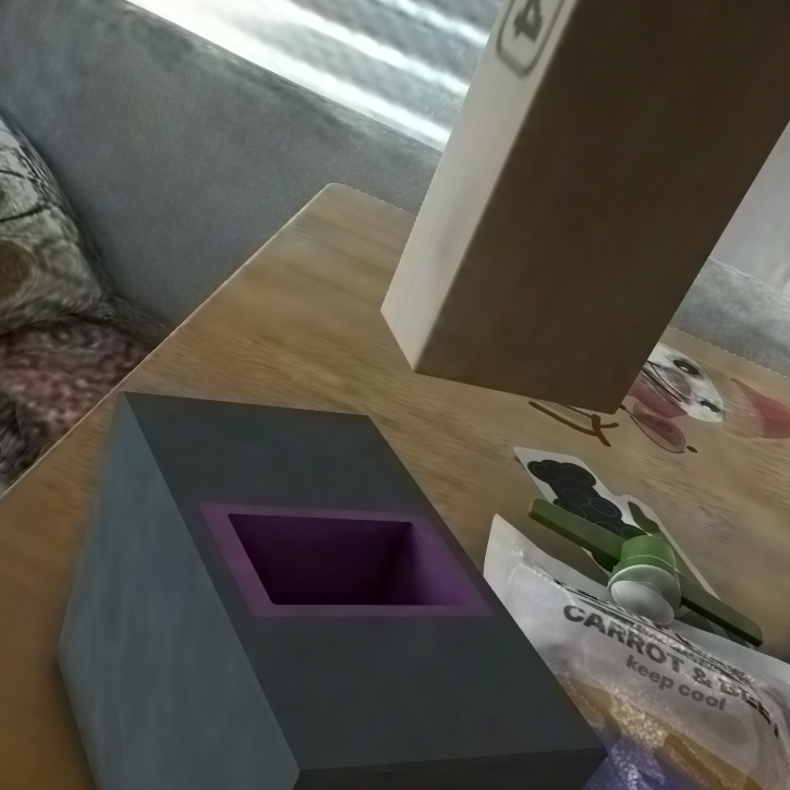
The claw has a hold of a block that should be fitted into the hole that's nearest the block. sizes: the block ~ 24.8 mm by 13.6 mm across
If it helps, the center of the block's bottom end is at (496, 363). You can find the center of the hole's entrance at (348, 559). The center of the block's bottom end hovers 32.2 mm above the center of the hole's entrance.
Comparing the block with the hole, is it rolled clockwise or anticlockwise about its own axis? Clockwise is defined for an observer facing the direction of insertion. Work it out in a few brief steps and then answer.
Across its bottom, its midline runs from (394, 341) to (590, 384)
Matched to the hole, that would run from (401, 351) to (582, 375)
So it's rolled about 10° clockwise
Answer: Clockwise
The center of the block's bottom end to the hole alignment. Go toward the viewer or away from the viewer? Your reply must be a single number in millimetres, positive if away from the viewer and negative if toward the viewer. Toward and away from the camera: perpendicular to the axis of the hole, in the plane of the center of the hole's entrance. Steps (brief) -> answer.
Bottom at (496, 363), hole at (348, 559)
Gap along the axis ≈ 32.2 mm
Pushed straight in, it lands at (385, 588)
Its miss has a component of 10.5 px toward the viewer
Scale that way ≈ 4.17 px/mm
Offset = 10.5 / 4.17 = 2.5 mm
Answer: +2.5
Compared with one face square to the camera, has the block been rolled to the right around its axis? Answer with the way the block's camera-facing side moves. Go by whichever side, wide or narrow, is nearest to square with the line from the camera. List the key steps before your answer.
Across its bottom, its midline runs from (394, 341) to (590, 384)
Square to the camera, that would run from (393, 316) to (600, 412)
So it's rolled about 31° to the right
Answer: Yes
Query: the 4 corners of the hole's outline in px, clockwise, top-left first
(226, 513), (411, 522), (468, 605), (272, 604)
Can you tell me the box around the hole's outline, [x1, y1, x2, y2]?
[226, 513, 468, 605]
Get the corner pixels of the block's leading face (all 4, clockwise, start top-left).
(378, 311), (568, 355), (615, 417), (412, 374)
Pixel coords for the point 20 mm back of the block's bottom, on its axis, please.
(587, 178)
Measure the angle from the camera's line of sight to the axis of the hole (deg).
58
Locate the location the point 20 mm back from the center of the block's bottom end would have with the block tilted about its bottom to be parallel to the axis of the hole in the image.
(587, 177)
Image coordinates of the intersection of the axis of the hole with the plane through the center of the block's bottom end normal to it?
(450, 333)
